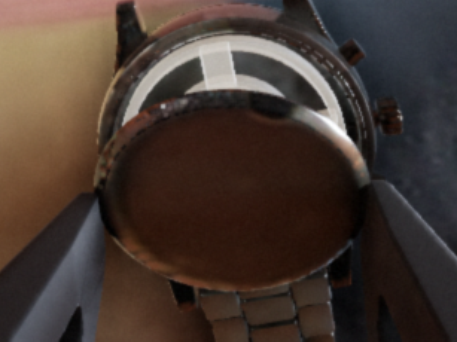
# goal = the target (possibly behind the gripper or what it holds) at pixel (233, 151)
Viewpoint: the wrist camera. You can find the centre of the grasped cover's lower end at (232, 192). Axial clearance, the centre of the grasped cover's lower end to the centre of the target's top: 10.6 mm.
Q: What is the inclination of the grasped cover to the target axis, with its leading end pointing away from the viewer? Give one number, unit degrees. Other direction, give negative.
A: -18

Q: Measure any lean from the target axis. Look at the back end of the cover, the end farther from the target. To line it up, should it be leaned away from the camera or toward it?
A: Toward it

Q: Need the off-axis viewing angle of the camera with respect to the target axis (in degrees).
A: 26°

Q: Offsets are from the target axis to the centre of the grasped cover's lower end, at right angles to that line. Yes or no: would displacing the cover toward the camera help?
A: Yes

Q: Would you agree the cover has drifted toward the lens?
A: No
